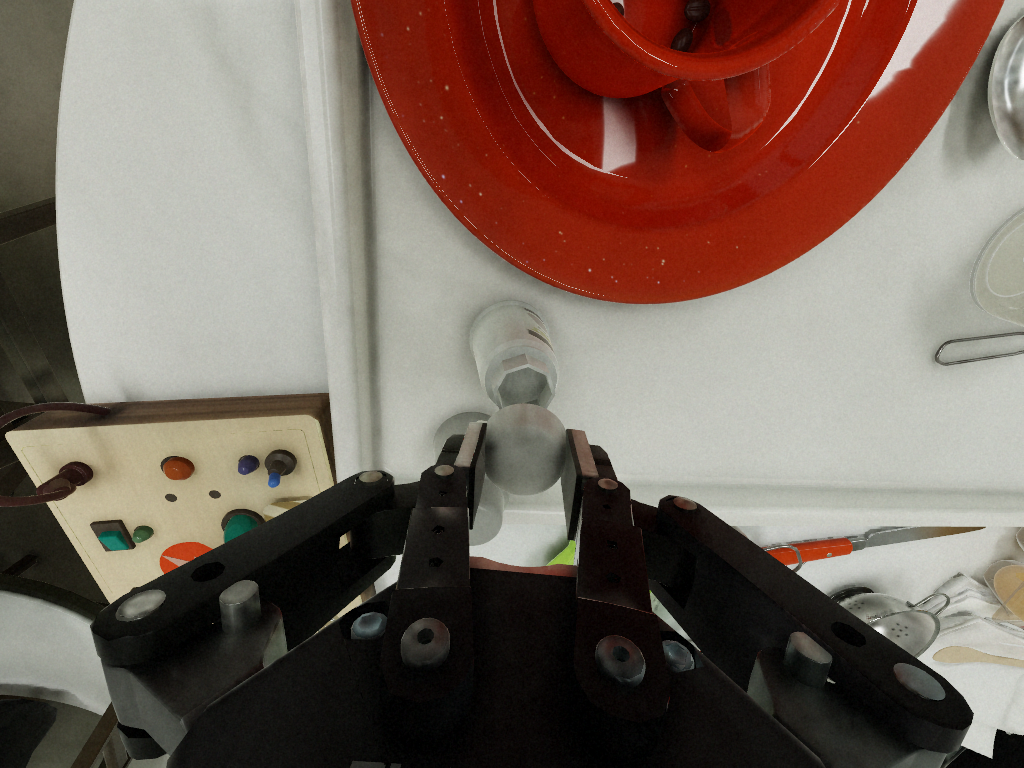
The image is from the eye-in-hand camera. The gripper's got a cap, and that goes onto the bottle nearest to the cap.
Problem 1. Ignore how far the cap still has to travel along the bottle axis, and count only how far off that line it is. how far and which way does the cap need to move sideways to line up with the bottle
4.7 mm right
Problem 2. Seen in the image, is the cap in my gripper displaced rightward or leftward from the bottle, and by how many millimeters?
Leftward, 4.7 mm
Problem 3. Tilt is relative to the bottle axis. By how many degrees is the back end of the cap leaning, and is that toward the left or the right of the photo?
8°, toward the left.
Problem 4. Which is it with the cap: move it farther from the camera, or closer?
Move it closer to the camera, 7.7 mm.
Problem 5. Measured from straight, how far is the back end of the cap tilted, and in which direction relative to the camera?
4°, toward the camera
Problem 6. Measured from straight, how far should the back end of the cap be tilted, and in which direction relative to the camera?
4°, away from the camera
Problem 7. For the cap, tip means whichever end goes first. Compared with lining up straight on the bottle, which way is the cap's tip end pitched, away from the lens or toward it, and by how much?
Away from the lens, 4°
